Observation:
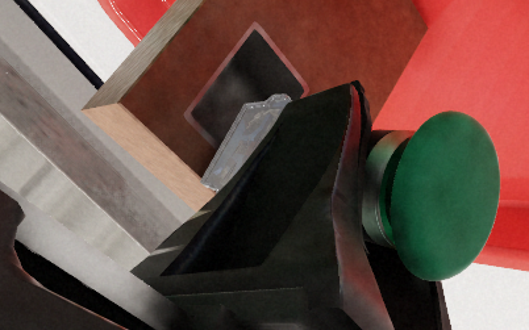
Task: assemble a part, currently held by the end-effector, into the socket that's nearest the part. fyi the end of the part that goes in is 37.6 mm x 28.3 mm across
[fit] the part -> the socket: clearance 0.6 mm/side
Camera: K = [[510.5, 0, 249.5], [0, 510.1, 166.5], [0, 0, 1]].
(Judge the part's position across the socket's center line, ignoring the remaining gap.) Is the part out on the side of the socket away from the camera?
No
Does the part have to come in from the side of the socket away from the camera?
No
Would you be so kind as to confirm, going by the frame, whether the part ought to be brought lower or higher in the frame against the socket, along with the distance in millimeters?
Higher, 21.1 mm
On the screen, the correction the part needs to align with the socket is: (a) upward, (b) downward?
(a) upward
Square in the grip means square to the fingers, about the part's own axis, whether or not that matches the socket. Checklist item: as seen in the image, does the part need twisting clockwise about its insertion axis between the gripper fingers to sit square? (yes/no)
Yes
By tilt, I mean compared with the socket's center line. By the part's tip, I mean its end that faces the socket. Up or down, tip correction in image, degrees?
Down 4.4°
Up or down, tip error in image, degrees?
Up 4.4°
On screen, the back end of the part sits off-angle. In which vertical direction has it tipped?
Down
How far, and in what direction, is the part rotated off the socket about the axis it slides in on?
7.6 degrees counterclockwise
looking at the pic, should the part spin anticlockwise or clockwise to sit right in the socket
clockwise
